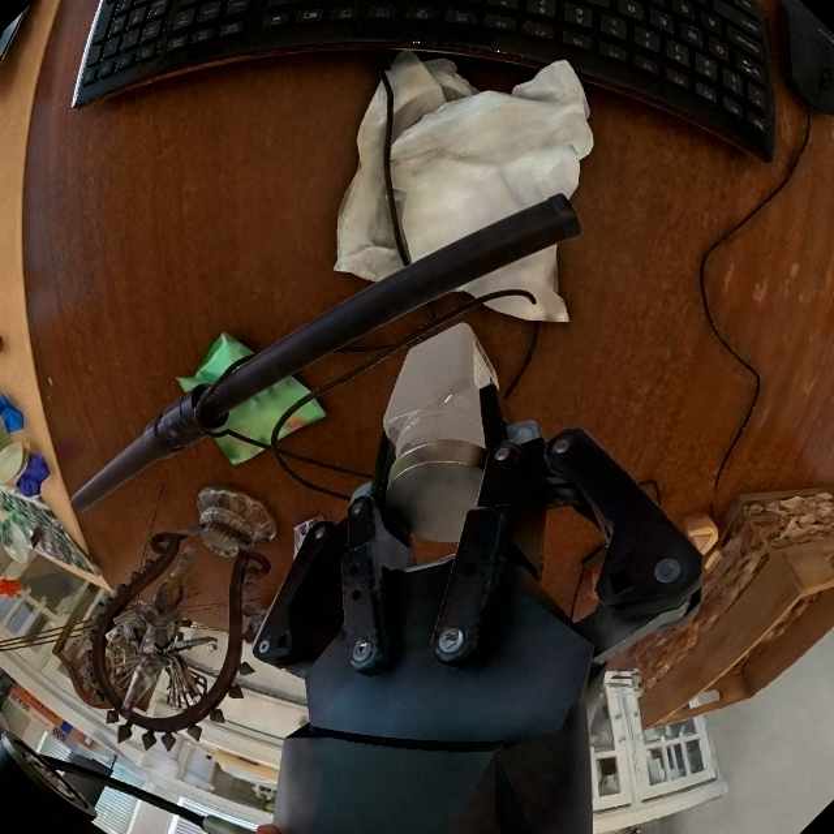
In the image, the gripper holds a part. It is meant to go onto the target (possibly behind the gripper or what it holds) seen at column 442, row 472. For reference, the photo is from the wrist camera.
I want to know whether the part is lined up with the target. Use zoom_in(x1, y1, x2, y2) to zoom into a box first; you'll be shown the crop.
zoom_in(350, 380, 540, 570)
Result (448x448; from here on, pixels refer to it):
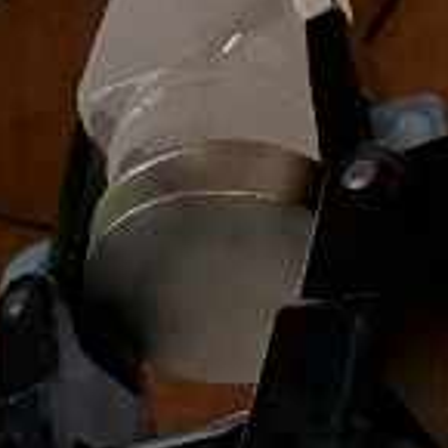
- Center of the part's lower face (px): x=233, y=248
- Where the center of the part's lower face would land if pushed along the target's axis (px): x=233, y=233
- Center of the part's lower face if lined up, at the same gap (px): x=217, y=234
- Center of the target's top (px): x=218, y=218
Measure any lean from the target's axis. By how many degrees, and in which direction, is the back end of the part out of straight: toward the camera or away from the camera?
6°, away from the camera
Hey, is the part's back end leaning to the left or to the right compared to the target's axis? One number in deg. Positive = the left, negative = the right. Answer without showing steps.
1
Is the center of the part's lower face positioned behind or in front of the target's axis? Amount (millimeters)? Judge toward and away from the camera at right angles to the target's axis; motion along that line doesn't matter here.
Behind, 2.8 mm
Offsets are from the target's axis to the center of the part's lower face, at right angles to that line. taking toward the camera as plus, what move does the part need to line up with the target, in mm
+2.8 mm
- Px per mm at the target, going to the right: 6.3
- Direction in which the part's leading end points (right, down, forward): [0.11, -0.59, 0.80]
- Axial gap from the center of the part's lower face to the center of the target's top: 3.9 mm
